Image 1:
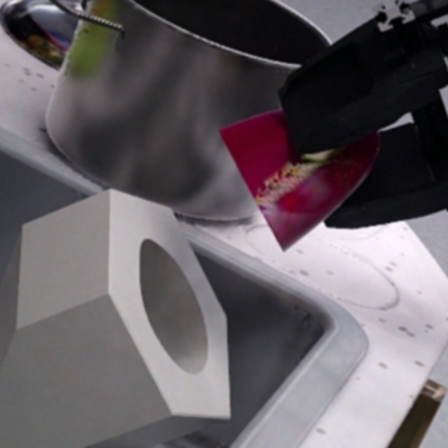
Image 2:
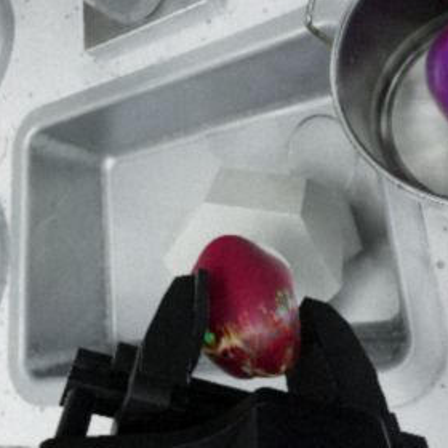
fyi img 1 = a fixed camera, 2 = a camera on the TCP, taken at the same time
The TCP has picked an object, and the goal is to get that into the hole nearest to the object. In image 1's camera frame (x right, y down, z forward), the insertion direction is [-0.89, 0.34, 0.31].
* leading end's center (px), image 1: (251, 191)
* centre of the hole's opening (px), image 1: (173, 305)
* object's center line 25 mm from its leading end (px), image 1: (321, 153)
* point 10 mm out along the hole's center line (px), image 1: (200, 295)
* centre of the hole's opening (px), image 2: (248, 274)
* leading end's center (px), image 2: (239, 284)
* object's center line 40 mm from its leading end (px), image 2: (248, 357)
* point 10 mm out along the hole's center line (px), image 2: (244, 289)
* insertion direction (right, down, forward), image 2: [0.23, -0.47, 0.85]
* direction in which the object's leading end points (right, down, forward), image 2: [-0.04, -0.31, 0.95]
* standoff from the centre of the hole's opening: 34.8 mm
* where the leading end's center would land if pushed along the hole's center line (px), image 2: (255, 230)
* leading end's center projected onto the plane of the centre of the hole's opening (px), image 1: (154, 230)

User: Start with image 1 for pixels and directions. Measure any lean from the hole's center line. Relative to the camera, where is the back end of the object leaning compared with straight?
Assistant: Away from the camera

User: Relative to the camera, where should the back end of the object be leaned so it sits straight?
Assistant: Toward the camera

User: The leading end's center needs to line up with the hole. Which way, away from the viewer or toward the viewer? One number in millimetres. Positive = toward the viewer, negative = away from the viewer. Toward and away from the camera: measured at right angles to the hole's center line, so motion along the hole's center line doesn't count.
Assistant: 9.2

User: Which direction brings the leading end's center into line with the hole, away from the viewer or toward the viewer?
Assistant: toward
